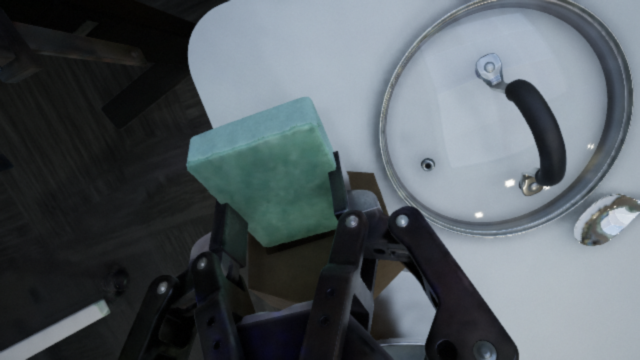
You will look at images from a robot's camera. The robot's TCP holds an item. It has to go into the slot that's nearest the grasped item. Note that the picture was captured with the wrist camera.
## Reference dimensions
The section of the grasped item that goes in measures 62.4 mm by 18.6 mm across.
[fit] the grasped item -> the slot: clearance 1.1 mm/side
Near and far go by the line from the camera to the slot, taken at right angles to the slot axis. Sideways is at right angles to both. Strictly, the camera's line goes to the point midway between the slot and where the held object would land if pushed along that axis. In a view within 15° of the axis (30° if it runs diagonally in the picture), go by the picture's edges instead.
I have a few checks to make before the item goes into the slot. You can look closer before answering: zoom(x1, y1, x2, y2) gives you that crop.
zoom(190, 90, 410, 310)
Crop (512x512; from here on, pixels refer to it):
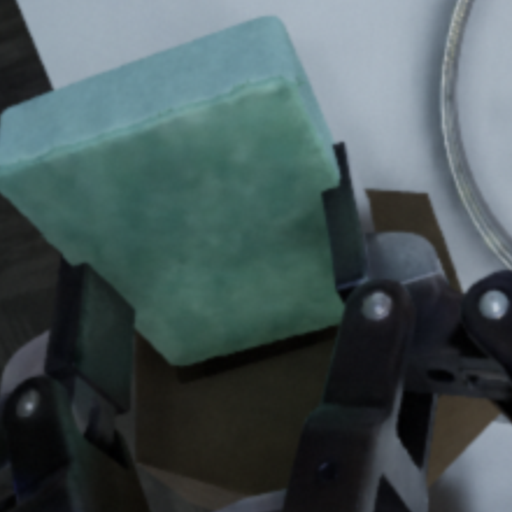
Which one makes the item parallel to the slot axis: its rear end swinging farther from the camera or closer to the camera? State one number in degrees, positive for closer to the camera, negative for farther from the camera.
-2
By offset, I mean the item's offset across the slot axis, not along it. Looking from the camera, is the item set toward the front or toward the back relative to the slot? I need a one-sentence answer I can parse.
It is set toward the back.
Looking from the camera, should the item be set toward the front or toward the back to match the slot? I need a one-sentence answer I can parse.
It should be set toward the front.
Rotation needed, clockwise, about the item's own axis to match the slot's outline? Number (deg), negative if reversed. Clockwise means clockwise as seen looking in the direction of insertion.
-2
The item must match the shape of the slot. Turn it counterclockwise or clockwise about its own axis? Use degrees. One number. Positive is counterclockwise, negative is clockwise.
2
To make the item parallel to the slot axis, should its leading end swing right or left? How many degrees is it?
Right, 1 degree
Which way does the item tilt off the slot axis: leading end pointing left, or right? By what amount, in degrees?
Left, 1 degree
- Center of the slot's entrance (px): (287, 319)
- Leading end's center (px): (282, 314)
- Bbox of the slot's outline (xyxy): [176, 256, 410, 380]
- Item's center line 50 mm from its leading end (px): (203, 199)
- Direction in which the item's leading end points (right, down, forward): [0.32, 0.59, 0.74]
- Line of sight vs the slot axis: 38 degrees
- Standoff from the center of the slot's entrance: 1 mm
